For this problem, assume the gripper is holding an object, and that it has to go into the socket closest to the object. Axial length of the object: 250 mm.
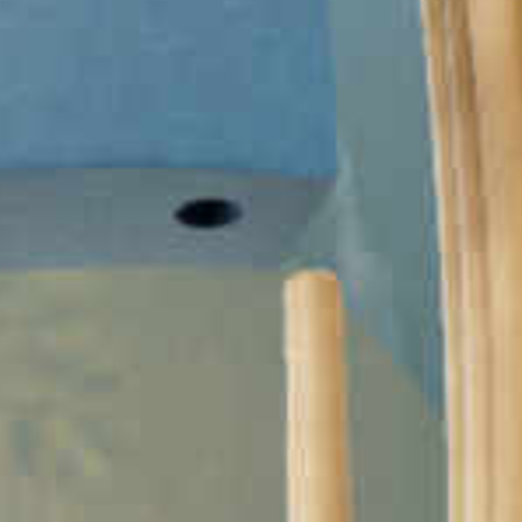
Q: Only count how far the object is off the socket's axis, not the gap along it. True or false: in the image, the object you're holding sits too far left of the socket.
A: False
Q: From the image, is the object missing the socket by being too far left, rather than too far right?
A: No
